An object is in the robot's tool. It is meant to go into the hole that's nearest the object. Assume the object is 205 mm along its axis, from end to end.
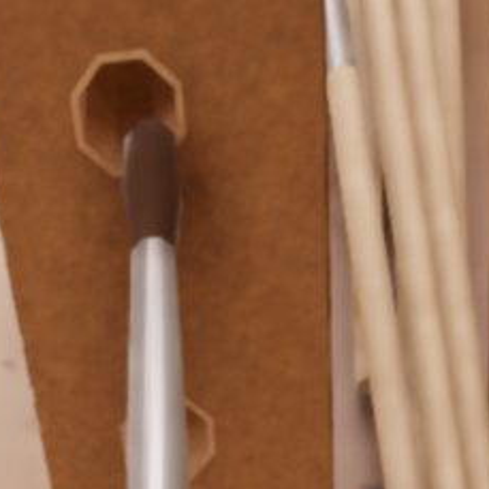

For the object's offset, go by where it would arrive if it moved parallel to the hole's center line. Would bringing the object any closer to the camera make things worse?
Yes
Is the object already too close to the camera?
Yes
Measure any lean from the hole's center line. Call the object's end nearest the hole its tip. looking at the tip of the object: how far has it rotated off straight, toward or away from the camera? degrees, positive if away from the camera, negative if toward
-18°
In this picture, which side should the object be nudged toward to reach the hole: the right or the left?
It should be nudged toward the left.
